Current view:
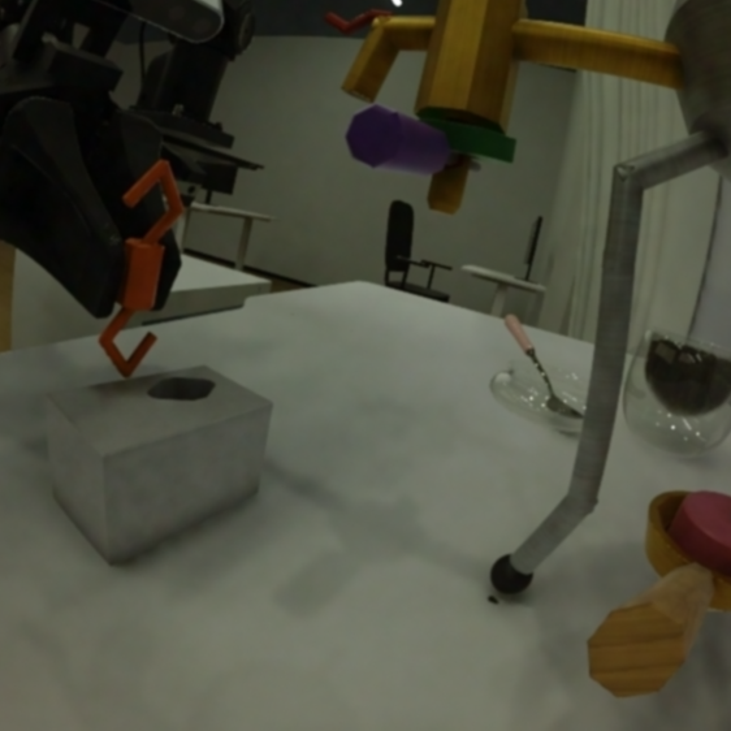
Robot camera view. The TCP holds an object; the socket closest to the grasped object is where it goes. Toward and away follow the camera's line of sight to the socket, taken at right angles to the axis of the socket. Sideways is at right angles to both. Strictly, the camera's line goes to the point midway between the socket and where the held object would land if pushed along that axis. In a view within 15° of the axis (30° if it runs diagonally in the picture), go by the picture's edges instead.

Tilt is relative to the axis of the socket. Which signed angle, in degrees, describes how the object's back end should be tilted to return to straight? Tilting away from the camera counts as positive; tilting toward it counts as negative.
+3°
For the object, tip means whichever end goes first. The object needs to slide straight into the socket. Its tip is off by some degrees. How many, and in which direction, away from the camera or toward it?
3 degrees, away from the camera.
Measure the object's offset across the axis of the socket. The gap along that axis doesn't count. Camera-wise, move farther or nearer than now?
Farther
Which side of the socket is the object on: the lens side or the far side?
the lens side
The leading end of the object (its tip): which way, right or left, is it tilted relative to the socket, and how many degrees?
Left, 2°
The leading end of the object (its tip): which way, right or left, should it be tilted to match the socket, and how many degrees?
Right, 2°
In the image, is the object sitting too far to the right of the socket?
No
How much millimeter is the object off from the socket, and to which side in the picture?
18.6 mm to the left
